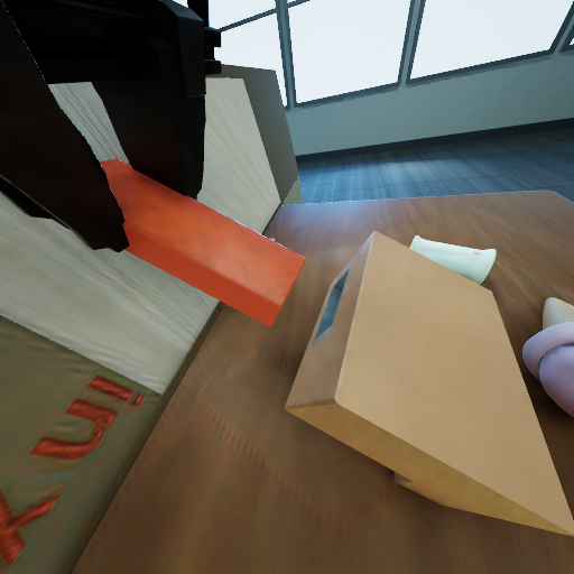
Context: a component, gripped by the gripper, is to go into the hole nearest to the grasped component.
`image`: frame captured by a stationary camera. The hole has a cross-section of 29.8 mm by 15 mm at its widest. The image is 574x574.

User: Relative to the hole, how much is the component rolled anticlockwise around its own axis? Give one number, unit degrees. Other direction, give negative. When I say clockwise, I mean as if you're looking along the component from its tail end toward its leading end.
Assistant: 7

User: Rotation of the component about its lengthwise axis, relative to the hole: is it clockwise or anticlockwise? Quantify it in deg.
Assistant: anticlockwise, 7 degrees
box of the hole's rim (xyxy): [314, 268, 349, 339]

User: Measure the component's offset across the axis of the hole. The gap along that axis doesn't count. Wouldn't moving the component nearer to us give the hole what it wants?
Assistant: No
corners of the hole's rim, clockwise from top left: (349, 268), (331, 324), (314, 339), (333, 287)
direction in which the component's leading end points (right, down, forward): [0.88, 0.47, -0.01]

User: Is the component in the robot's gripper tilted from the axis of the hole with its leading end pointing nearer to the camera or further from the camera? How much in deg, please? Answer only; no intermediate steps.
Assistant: further, 1 degree
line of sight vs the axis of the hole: 78 degrees
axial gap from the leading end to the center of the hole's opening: 1.75 cm
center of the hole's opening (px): (332, 302)

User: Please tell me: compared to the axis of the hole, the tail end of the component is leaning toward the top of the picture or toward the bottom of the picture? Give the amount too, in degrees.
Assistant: 0 degrees
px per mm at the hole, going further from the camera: 0.5
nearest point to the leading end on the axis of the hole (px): (294, 282)
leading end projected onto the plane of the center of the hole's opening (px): (331, 313)
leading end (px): (290, 290)
